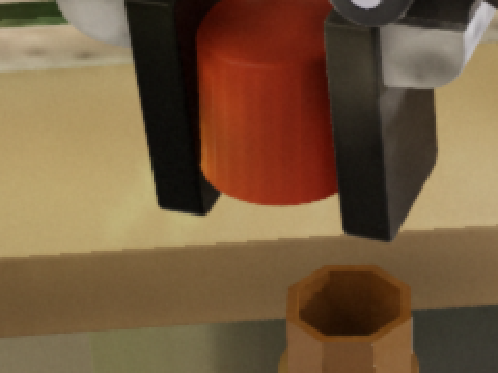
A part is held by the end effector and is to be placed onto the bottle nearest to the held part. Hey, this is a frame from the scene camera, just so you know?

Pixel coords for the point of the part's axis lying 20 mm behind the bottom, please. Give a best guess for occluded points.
[275, 36]
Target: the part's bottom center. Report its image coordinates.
[282, 161]
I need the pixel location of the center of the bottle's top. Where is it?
[348, 302]
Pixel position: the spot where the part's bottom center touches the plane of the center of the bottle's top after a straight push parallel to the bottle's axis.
[288, 274]
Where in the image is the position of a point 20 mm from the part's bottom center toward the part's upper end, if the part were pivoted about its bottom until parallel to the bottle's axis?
[276, 40]
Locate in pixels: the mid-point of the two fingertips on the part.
[298, 185]
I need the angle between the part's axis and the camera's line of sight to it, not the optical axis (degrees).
57°
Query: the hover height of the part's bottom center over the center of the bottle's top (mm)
20 mm
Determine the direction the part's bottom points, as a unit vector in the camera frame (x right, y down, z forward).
[0.02, 0.80, 0.60]
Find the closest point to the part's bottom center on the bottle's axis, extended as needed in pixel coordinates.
[344, 188]
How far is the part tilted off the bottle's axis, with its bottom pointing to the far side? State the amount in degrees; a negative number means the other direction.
-3
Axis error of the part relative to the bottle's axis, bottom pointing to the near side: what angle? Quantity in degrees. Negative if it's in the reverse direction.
3
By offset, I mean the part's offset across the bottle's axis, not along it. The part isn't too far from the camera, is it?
Yes, it is.
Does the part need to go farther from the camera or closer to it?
Closer to the camera, by 7 mm.
